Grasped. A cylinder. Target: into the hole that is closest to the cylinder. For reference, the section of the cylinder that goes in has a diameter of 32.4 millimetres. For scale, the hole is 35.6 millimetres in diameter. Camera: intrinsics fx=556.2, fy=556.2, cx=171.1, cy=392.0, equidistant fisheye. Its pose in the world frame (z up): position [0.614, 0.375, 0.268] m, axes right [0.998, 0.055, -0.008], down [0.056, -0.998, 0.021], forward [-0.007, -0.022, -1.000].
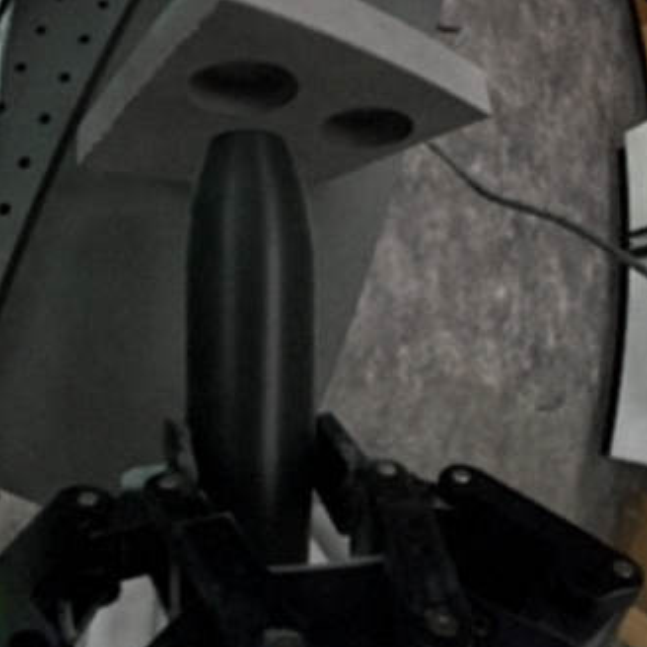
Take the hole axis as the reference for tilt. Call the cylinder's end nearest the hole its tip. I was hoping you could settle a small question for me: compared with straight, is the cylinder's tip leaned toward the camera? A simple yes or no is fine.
Yes
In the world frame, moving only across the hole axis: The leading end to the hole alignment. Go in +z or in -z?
+z
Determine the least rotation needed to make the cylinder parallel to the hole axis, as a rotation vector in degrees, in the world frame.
[-4, 0, 0]
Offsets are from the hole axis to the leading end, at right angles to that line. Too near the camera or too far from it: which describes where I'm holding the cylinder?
Too far from it.
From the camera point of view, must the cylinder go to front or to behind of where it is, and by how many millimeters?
To front, 2 mm
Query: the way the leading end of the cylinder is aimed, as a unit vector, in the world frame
[-0.06, 1.00, 0.07]
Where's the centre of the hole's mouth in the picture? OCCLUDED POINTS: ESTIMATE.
[242, 89]
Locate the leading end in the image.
[246, 140]
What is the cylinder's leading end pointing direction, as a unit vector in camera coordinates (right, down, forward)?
[-0.01, -1.00, -0.09]
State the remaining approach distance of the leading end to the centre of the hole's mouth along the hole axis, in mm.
17 mm
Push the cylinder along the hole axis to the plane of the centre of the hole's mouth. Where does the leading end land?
[244, 93]
